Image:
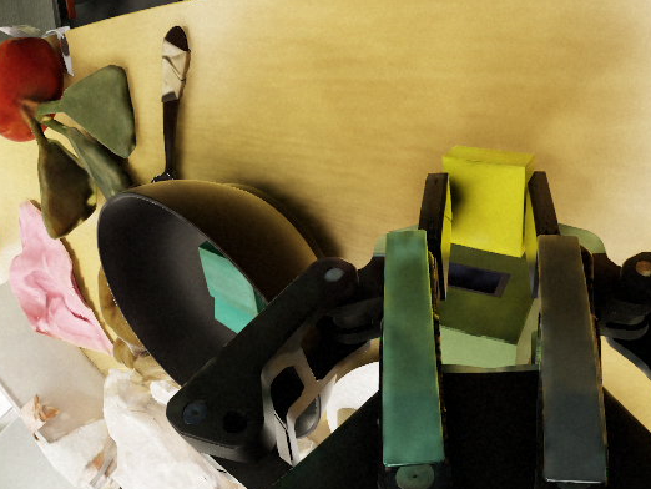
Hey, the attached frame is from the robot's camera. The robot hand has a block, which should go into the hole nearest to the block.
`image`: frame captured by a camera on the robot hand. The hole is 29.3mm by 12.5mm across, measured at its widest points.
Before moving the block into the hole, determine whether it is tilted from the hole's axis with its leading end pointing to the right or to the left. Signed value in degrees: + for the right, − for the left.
+1
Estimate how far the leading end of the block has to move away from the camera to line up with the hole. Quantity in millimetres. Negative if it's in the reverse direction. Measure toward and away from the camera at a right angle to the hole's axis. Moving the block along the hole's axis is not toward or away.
+6.0
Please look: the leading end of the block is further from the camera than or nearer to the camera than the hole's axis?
nearer
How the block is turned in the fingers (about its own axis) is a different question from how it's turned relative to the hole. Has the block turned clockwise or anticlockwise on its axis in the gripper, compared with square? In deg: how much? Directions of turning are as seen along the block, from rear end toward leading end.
clockwise, 24°
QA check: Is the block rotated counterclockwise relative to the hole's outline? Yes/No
No
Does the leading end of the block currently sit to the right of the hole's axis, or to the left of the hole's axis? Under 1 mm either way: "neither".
right
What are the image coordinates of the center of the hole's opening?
[461, 276]
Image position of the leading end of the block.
[488, 242]
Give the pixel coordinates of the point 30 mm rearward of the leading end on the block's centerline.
[488, 162]
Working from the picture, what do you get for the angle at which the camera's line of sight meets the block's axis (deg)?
58°
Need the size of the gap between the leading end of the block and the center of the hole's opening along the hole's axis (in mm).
19.3 mm
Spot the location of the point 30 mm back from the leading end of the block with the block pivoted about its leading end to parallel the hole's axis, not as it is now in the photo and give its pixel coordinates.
[489, 163]
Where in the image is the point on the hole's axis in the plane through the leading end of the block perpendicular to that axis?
[460, 233]
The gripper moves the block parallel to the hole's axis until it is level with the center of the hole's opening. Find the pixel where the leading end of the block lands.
[487, 286]
